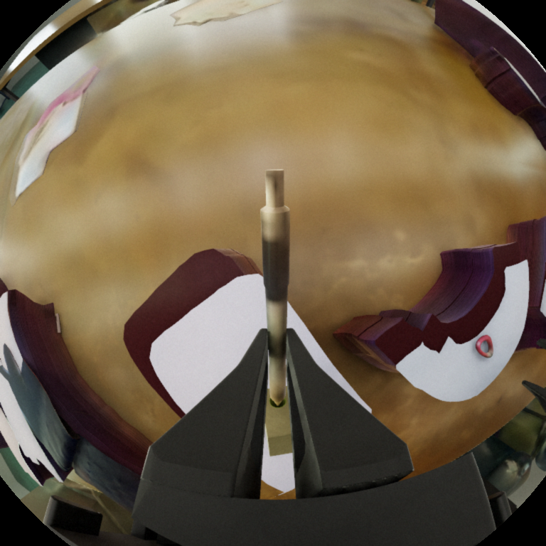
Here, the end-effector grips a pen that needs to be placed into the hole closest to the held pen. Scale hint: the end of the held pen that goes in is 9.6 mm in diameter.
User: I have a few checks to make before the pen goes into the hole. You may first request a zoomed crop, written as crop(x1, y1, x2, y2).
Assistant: crop(230, 370, 330, 470)
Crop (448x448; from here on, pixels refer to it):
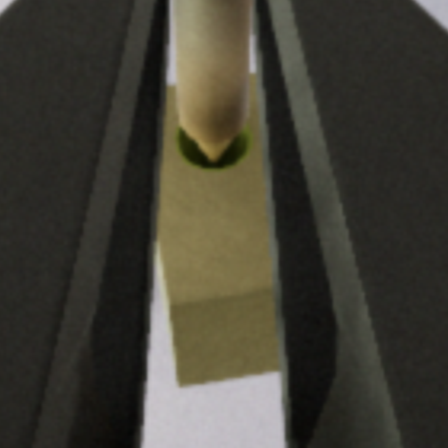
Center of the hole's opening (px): (213, 139)
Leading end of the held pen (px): (213, 158)
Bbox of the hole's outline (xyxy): [177, 110, 250, 169]
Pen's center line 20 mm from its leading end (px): (212, 90)
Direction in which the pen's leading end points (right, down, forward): [0.02, 0.87, 0.49]
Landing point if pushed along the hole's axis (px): (213, 160)
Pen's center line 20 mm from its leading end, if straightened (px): (212, 88)
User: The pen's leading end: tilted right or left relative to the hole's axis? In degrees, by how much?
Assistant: 0°
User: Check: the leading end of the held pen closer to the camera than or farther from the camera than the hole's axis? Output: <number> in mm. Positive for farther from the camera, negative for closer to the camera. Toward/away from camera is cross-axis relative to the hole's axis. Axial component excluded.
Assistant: -4
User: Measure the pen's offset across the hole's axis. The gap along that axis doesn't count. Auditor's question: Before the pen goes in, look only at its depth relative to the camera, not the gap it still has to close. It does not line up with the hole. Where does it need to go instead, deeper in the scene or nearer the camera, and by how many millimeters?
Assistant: Deeper in the scene, 4 mm
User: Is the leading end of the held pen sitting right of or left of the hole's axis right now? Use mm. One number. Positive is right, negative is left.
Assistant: 0
